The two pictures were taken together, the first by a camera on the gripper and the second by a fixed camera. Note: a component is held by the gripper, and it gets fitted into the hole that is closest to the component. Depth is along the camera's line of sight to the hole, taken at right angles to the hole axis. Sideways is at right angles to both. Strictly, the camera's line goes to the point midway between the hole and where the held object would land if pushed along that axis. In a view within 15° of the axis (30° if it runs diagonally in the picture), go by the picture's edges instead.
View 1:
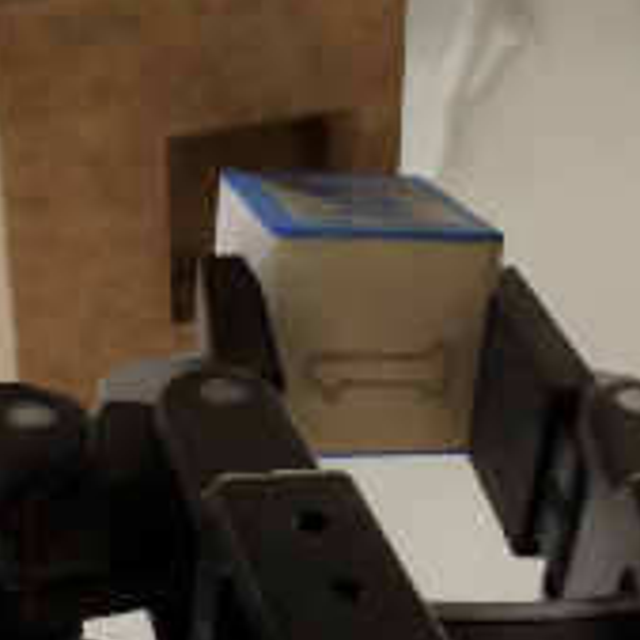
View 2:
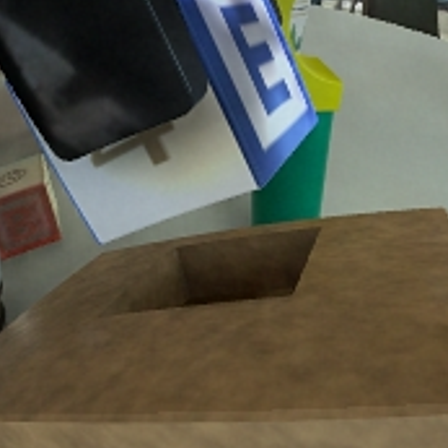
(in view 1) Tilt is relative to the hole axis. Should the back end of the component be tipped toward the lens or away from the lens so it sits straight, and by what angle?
Away from the lens, 14°
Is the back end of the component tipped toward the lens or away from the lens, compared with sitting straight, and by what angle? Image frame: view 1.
Toward the lens, 14°
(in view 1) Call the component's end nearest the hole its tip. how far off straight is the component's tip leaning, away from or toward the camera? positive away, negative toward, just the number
+14°
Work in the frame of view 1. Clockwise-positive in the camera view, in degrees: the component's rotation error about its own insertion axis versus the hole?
8°
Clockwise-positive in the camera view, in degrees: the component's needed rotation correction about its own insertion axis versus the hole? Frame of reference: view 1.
-8°
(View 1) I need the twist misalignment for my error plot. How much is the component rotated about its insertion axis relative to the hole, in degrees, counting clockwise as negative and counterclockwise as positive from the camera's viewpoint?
-8°
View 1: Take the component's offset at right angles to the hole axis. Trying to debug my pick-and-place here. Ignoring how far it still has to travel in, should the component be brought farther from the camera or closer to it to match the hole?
Closer
